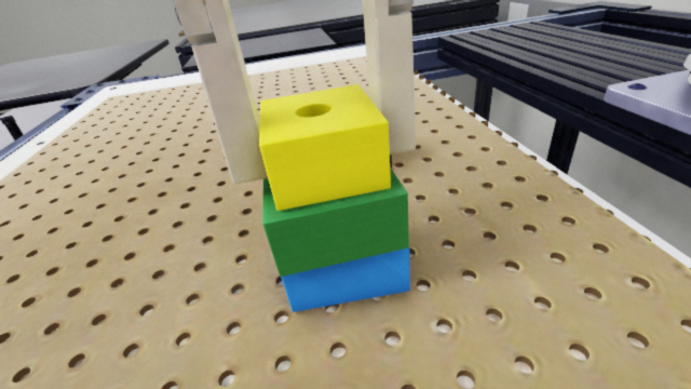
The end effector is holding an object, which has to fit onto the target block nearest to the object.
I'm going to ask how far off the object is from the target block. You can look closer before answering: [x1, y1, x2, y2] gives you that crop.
[190, 40, 440, 290]
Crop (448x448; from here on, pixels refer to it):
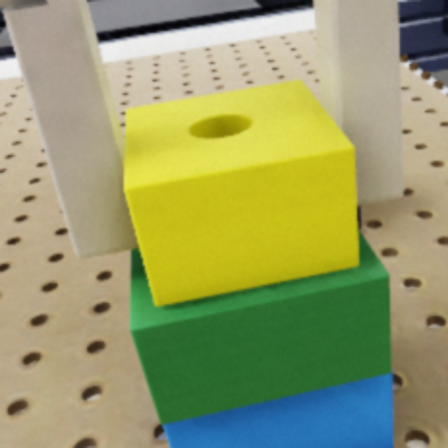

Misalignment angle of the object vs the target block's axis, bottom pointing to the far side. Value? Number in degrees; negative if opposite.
0.0

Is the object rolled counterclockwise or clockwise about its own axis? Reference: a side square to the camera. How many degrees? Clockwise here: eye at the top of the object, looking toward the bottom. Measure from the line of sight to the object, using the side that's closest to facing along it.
Counterclockwise, 4.2°
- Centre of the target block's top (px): (242, 236)
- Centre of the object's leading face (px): (243, 233)
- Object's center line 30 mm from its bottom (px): (226, 124)
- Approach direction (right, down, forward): [0.12, 0.82, 0.56]
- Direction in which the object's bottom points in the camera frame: [0.10, 0.82, 0.56]

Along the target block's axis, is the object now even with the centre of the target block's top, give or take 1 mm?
Yes
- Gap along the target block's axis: 0.9 mm
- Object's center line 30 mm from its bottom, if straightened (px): (225, 124)
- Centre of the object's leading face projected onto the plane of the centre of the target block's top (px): (244, 236)
